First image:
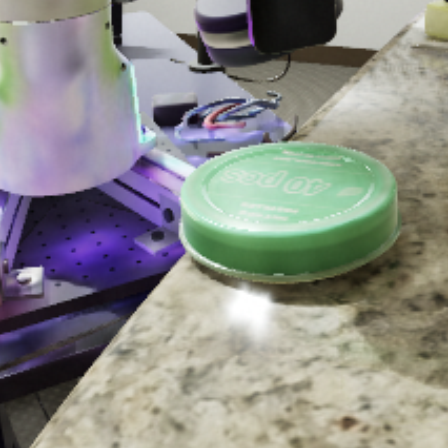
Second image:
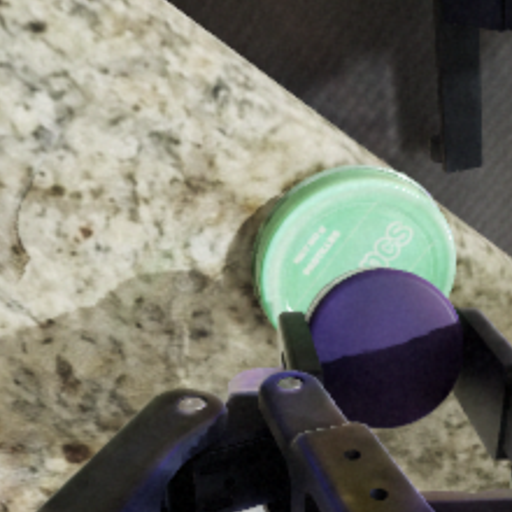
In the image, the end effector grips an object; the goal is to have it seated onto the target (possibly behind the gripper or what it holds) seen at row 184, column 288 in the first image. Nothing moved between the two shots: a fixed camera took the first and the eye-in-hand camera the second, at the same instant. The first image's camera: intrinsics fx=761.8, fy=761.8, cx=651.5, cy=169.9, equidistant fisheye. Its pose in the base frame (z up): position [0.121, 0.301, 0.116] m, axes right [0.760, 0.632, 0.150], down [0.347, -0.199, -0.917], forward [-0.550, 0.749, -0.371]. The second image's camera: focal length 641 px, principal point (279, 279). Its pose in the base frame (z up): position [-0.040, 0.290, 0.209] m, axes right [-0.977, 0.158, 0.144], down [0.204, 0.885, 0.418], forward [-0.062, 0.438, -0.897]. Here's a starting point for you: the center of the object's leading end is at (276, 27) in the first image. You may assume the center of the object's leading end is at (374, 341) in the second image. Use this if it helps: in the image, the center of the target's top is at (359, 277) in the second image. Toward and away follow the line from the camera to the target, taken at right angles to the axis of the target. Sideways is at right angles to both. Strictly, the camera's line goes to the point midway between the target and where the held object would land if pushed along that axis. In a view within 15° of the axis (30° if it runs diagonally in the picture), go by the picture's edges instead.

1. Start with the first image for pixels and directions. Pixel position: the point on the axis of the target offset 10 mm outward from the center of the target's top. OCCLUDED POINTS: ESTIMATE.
(287, 154)

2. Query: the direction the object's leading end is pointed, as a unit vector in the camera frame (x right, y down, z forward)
[0.08, 0.76, 0.64]

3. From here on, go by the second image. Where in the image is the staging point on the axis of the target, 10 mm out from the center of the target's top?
(367, 289)

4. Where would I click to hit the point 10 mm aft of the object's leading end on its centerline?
(382, 347)

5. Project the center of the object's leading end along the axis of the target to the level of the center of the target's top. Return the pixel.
(331, 264)

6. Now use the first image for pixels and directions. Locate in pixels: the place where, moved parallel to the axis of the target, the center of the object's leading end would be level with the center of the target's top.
(279, 200)

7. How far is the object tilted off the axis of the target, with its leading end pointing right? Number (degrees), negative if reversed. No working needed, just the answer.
20

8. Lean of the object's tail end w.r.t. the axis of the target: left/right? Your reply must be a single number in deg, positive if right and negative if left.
-20

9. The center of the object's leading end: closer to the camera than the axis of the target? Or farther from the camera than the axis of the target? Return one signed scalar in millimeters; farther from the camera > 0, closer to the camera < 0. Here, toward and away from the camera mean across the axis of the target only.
-11

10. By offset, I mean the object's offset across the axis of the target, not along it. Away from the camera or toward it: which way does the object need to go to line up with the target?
away

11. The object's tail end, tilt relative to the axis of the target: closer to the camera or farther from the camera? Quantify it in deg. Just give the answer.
11° closer

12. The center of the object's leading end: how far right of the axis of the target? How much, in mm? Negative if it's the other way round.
-3
